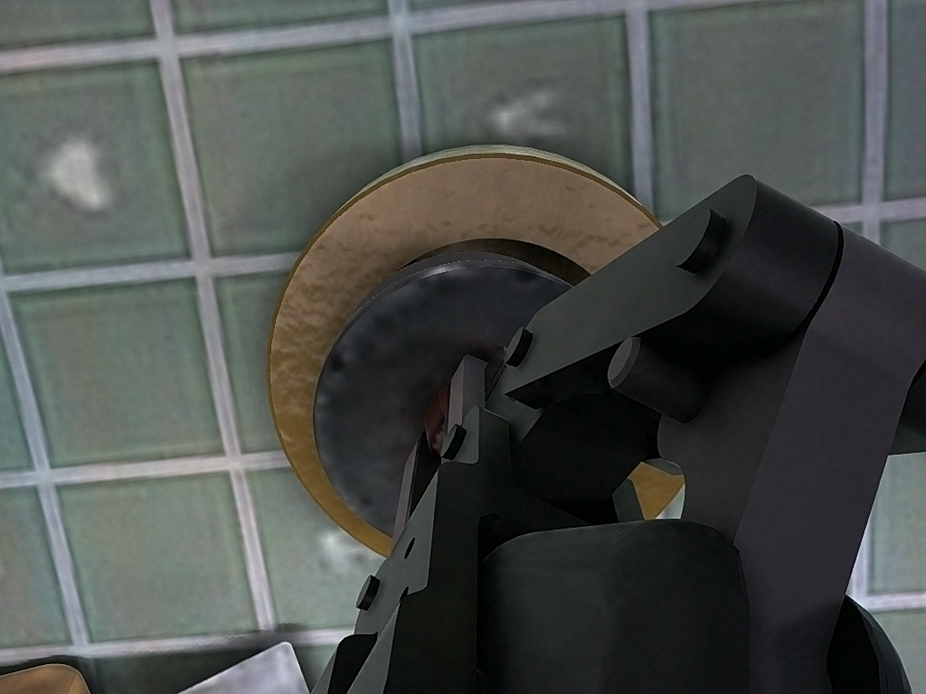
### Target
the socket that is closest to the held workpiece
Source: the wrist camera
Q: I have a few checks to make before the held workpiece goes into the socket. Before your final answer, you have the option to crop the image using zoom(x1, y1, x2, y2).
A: zoom(280, 154, 820, 694)
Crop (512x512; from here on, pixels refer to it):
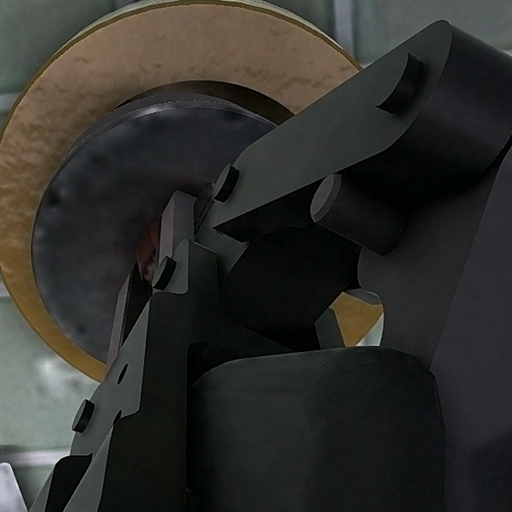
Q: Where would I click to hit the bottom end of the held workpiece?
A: [175, 215]
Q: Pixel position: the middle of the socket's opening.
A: [200, 217]
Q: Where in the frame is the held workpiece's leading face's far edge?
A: [170, 324]
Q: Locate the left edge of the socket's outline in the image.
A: [61, 213]
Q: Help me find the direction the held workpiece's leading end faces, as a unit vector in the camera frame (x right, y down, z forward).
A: [-0.13, -0.40, 0.91]
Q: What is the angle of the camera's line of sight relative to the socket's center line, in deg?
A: 19
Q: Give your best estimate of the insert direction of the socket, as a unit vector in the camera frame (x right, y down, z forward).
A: [0.03, -0.28, 0.96]
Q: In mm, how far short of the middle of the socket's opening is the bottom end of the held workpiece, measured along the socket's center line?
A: 6.6 mm
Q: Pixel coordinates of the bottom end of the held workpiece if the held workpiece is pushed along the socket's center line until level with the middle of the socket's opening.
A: [176, 205]
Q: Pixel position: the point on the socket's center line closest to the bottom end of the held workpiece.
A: [200, 227]
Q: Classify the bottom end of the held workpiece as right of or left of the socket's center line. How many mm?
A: 5.4 mm left
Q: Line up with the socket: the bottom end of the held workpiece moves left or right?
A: Right
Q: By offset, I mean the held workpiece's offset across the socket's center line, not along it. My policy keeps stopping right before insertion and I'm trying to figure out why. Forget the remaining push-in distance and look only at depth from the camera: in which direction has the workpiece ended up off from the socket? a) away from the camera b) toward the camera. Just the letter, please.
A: b
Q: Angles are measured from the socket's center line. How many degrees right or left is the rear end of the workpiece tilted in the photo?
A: 9° right.
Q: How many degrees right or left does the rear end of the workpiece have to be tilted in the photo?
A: 9° left.
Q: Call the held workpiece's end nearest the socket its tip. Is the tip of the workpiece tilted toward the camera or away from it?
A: toward
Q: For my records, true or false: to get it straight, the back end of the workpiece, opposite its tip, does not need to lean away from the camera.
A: True
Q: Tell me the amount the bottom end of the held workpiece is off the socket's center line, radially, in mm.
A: 6.1
